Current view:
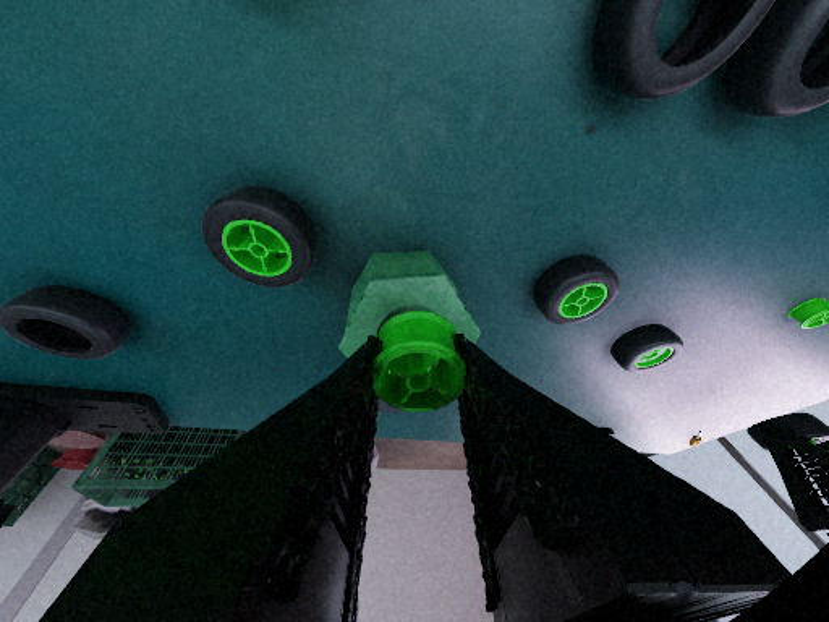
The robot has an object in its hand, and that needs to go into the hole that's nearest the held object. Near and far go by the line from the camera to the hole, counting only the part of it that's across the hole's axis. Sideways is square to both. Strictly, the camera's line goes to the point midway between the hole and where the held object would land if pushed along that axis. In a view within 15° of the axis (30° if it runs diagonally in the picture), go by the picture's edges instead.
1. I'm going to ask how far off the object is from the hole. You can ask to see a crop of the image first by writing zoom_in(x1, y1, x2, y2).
zoom_in(350, 220, 520, 390)
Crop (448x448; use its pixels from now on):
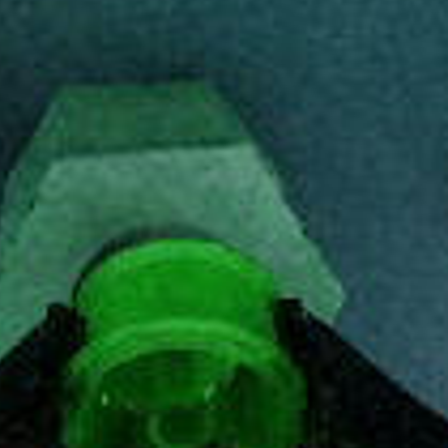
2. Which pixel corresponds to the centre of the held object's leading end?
[179, 325]
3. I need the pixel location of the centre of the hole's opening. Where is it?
[164, 315]
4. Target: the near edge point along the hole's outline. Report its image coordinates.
[130, 229]
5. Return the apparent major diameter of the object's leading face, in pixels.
215
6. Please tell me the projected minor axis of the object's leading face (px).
169
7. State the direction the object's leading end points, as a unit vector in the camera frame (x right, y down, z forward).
[0.00, -0.51, 0.86]
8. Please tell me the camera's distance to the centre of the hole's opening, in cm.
12.4 cm
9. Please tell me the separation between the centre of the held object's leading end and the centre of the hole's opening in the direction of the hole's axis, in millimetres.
20
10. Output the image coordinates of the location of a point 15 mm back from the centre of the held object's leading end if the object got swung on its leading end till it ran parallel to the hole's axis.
[195, 361]
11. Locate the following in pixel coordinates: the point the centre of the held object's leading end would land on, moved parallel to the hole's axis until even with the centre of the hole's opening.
[164, 289]
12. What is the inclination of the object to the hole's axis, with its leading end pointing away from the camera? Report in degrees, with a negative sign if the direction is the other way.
-15
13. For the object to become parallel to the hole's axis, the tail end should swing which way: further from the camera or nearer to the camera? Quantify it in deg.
15° nearer
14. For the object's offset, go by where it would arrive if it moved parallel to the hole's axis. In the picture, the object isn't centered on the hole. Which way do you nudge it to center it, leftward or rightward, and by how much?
Leftward, 2 mm
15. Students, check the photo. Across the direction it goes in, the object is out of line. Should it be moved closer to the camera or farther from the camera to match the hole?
Farther
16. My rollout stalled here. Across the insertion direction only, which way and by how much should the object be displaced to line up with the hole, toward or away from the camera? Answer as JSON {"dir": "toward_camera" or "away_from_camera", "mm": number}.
{"dir": "away_from_camera", "mm": 5}
